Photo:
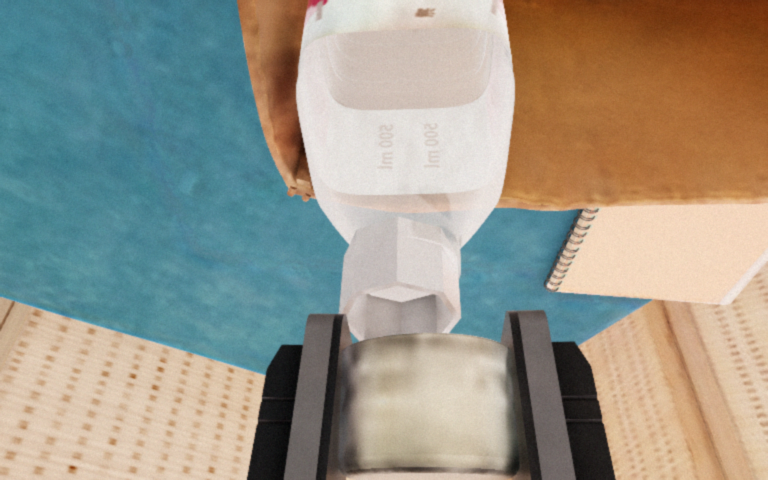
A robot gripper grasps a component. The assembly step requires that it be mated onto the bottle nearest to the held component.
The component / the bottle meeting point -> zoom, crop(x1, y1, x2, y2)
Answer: crop(270, 90, 660, 480)
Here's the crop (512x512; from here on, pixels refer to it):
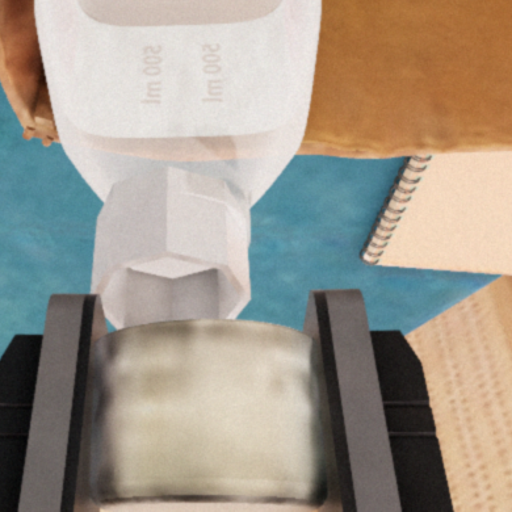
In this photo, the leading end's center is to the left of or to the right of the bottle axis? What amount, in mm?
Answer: Right, 5.1 mm
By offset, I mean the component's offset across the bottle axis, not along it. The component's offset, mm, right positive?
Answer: 5.1 mm
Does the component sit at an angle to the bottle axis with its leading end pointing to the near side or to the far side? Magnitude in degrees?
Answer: Near side, 15.9 deg
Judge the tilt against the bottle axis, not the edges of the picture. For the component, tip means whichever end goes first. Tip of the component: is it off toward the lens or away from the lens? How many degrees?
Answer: Toward the lens, 15.9°
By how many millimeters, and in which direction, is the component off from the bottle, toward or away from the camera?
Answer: 9.1 mm toward the camera
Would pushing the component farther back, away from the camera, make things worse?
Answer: No
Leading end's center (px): (204, 350)
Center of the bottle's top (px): (170, 299)
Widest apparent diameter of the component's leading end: 228 px
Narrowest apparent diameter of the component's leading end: 57 px
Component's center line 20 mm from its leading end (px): (207, 499)
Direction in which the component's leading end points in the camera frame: [0.01, -0.90, 0.43]
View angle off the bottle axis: 56.3 deg
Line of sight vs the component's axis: 75.7 deg
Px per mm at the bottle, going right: 6.1
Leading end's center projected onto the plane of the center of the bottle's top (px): (201, 267)
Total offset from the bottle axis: 10.4 mm
